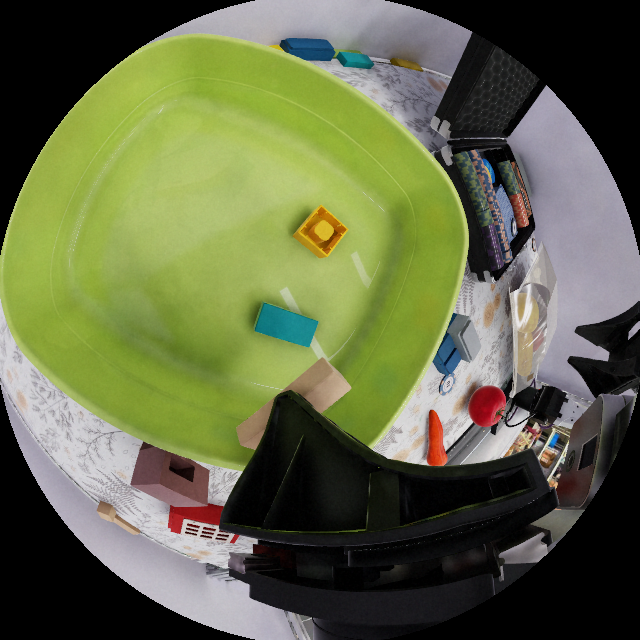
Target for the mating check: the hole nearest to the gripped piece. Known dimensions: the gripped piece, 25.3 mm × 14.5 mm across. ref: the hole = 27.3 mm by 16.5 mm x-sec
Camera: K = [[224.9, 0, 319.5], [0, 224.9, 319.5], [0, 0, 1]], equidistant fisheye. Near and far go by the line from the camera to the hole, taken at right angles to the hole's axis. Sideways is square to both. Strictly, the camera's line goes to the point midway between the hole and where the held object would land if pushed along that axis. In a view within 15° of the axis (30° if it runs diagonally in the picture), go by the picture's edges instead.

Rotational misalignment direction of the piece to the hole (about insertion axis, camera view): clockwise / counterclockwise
counterclockwise
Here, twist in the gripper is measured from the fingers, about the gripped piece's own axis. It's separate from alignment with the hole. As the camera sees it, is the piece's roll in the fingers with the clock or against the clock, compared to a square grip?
against the clock
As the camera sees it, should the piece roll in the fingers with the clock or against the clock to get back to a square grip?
with the clock
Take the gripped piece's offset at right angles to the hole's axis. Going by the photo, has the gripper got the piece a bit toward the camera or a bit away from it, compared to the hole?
A bit toward the camera, 4.1 mm.
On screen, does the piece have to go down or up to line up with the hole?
Down
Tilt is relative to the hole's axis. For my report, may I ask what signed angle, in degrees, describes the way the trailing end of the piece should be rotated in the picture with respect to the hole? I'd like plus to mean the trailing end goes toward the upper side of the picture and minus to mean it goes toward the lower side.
-15°
